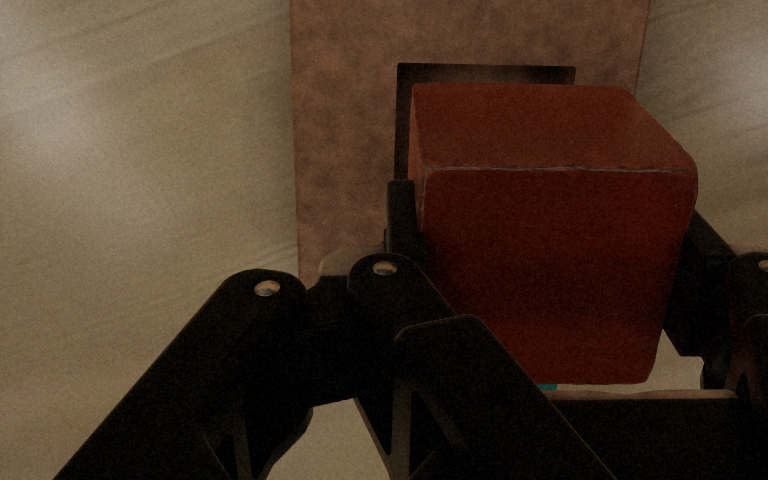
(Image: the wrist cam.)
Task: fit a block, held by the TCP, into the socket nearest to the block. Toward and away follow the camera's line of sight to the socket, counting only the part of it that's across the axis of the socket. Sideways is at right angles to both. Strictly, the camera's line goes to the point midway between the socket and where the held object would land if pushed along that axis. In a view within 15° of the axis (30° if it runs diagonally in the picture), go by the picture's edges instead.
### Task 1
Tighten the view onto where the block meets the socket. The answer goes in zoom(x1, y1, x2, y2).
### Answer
zoom(330, 0, 730, 400)
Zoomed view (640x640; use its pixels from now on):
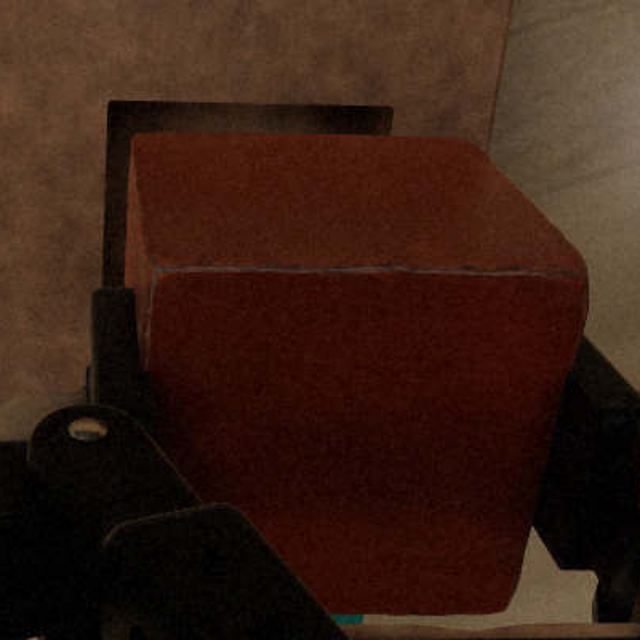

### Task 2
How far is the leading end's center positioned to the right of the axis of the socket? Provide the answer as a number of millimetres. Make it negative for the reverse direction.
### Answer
4

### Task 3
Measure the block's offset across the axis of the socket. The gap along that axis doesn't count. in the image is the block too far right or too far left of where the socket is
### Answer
too far right

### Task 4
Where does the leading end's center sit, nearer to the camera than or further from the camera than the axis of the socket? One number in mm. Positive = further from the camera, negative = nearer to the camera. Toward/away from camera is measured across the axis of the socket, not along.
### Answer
-3

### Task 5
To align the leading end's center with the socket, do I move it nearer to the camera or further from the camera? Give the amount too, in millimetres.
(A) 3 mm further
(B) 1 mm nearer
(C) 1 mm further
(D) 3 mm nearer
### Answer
A

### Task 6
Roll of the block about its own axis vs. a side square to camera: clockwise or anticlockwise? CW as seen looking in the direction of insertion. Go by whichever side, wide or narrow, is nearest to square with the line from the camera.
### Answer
Clockwise

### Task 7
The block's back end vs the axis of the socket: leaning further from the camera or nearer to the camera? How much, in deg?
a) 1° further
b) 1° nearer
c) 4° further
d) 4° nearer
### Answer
c

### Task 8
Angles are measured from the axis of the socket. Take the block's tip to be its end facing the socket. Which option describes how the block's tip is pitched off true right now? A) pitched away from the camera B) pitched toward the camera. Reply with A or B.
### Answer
B
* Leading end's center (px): [283, 286]
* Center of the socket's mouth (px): [239, 238]
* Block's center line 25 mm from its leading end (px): [311, 361]
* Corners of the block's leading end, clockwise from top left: [129, 129], [470, 134], [417, 423], [117, 420]
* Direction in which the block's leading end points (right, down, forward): [-0.01, -0.49, 0.87]
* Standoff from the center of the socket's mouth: 38 mm
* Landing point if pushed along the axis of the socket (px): [255, 214]
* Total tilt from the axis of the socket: 4°
